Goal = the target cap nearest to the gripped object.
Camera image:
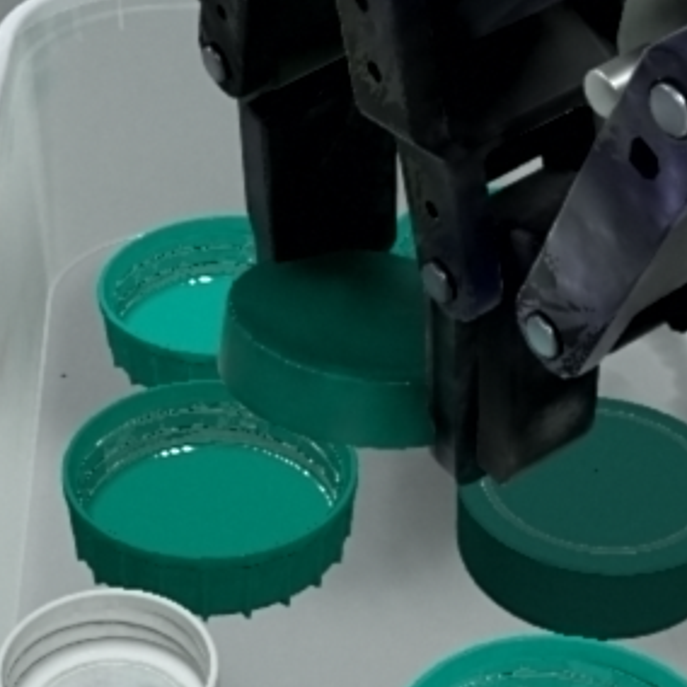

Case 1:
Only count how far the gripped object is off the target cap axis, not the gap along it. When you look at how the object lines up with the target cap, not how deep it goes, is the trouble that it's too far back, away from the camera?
Yes

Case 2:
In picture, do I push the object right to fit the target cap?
No

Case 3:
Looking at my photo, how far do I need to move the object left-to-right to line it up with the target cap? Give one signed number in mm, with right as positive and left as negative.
-21 mm

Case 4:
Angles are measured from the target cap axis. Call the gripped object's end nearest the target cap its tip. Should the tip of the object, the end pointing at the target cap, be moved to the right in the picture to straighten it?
Yes

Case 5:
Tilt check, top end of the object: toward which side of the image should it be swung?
Left

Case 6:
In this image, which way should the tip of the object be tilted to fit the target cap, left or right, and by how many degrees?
Right, 6 degrees

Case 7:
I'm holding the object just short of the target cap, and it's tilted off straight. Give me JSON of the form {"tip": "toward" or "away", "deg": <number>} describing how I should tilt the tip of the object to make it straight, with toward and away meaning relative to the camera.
{"tip": "away", "deg": 6}

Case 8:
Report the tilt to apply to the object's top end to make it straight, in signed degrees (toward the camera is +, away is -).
+6°
